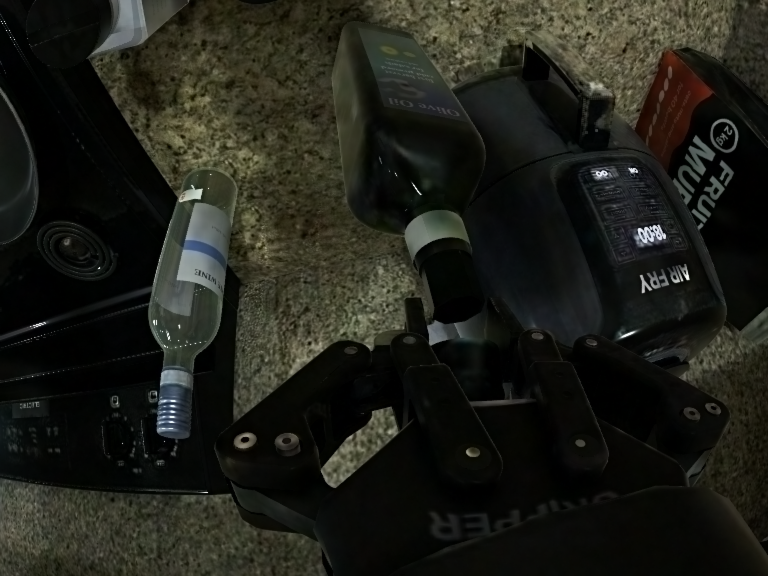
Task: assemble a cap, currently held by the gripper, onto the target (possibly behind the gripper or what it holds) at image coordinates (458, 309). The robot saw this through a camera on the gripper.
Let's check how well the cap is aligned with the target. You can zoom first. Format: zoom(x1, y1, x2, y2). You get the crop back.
zoom(340, 230, 560, 450)
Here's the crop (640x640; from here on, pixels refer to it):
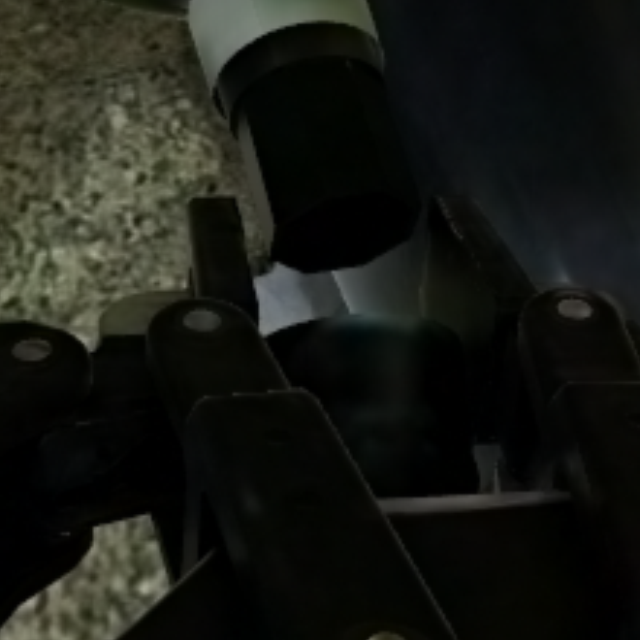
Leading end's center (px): [350, 361]
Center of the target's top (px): [346, 232]
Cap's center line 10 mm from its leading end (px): [356, 430]
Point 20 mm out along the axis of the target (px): [378, 344]
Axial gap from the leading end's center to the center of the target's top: 27 mm
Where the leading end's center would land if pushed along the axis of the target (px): [305, 198]
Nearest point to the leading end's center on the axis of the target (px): [390, 386]
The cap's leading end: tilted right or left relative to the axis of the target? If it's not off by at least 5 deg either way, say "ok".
Right
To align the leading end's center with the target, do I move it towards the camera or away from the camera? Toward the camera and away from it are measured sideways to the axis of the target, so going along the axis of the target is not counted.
Away
